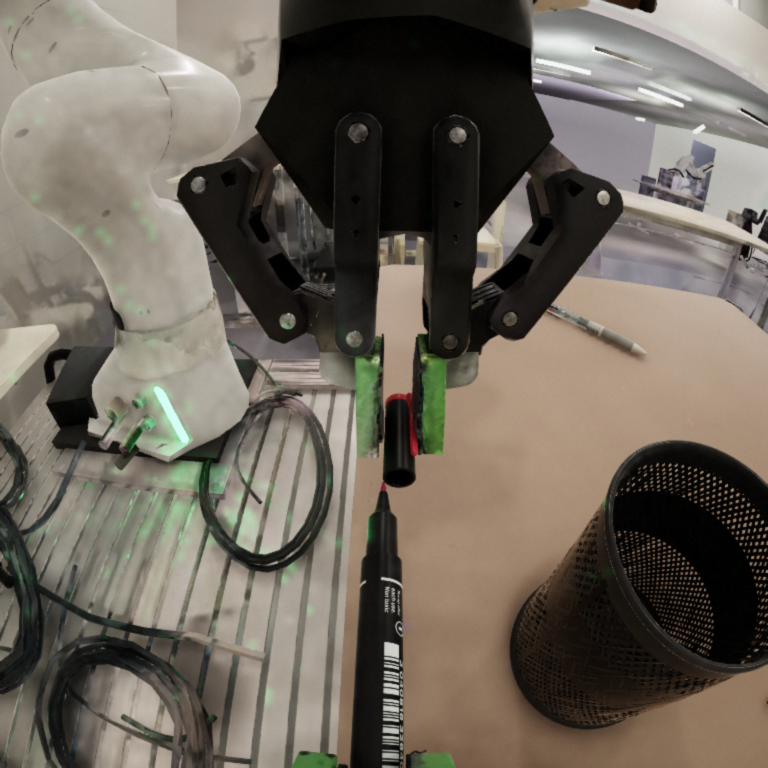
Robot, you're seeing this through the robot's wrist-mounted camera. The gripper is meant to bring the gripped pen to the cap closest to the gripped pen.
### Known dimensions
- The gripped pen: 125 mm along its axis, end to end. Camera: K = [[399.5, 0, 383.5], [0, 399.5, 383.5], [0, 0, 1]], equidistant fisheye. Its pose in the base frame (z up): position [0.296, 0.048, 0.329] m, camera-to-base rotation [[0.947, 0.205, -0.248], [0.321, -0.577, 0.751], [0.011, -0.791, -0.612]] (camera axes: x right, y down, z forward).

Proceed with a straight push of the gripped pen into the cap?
No. Tilt the gripped pen's tail end 7 degrees farther from the camera, pivoting on its leading end. Move the gripped pen 5.0 mm right. Then slide it straight in.

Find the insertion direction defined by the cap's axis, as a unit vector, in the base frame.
[-0.30, 0.95, 0.01]

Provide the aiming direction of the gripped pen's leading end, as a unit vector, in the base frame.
[-0.30, 0.95, -0.11]

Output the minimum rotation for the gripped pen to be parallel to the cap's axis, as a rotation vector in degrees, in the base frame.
[7, 2, 0]
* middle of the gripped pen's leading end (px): x=383, y=482
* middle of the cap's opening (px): x=399, y=478
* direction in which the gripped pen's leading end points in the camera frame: [0.01, -0.52, 0.86]
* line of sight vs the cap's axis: 52 degrees
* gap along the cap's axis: 2.2 mm
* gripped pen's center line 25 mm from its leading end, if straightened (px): x=381, y=551
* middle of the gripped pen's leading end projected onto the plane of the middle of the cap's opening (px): x=383, y=477
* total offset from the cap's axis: 5.1 mm
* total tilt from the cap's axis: 7 degrees
